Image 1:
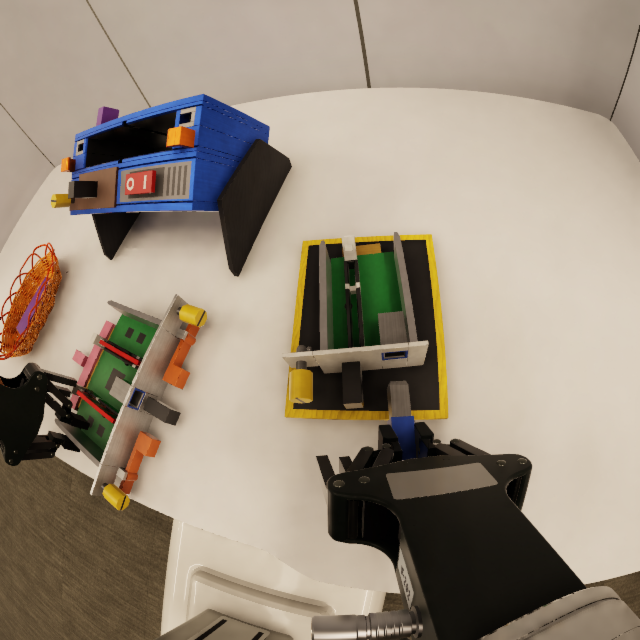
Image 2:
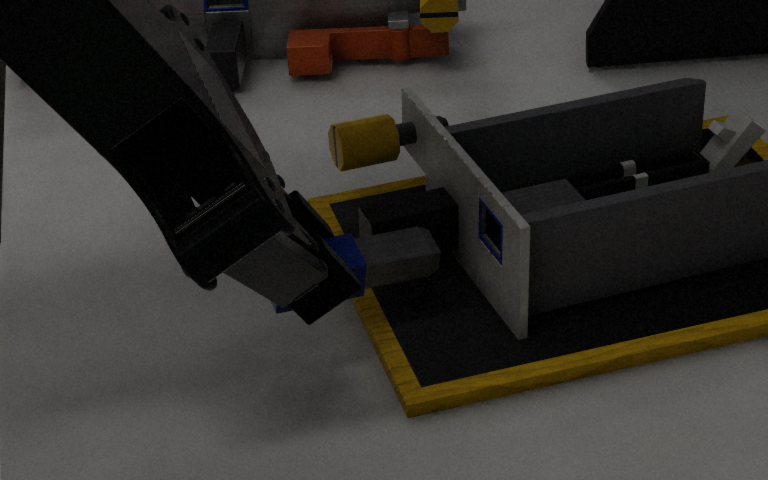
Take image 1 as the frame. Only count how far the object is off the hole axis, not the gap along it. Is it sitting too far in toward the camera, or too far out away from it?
Too far out away from it
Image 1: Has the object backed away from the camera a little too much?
Yes
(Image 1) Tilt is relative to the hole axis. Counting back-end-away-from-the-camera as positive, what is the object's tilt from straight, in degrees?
-2 degrees
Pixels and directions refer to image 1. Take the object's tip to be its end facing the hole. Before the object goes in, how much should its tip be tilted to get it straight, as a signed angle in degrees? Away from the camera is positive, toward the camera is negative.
-2°
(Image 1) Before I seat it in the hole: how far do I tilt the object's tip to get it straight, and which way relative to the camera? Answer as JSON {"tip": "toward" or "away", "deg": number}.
{"tip": "toward", "deg": 2}
